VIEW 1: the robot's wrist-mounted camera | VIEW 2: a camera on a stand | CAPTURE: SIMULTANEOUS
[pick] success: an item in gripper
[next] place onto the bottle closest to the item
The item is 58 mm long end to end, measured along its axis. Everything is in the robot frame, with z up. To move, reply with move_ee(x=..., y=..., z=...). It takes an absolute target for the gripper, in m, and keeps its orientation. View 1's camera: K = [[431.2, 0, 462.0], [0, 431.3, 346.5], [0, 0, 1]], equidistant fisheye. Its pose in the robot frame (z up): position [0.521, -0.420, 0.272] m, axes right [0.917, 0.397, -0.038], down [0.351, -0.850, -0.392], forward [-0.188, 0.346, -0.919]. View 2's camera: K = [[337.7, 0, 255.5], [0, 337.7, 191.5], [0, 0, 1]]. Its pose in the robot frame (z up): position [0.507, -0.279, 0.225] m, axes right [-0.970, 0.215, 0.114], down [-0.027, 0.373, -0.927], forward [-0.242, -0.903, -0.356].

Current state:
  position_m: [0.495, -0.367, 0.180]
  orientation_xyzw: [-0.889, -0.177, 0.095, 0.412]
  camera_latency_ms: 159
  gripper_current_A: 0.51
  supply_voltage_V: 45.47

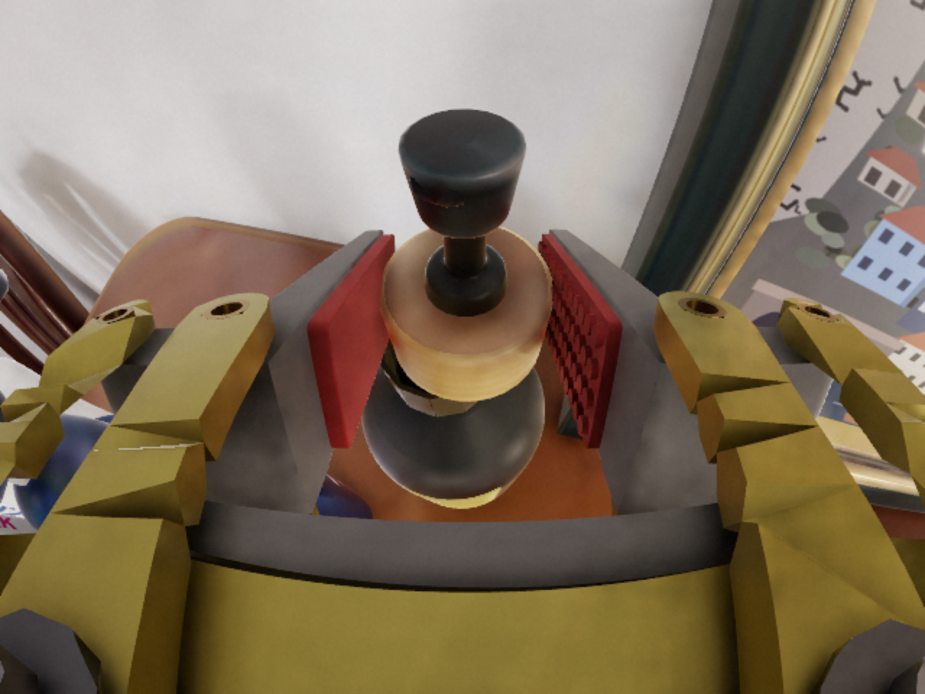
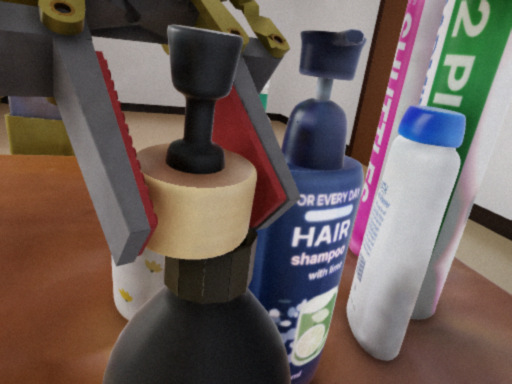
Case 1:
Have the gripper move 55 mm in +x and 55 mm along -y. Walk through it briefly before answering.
Now at [0.495, -0.367, 0.180]
Move by [0.055, -0.055, 0.000]
x: 0.495 + 0.055 = 0.550
y: -0.367 - 0.055 = -0.422
z: 0.180 + 0.000 = 0.180
So: move_ee(x=0.550, y=-0.422, z=0.180)
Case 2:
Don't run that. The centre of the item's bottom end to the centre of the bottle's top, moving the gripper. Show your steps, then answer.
Now at [0.495, -0.367, 0.180]
Move by [-0.007, -0.003, -0.003]
x: 0.495 - 0.007 = 0.488
y: -0.367 - 0.003 = -0.370
z: 0.180 - 0.003 = 0.177
So: move_ee(x=0.488, y=-0.370, z=0.177)
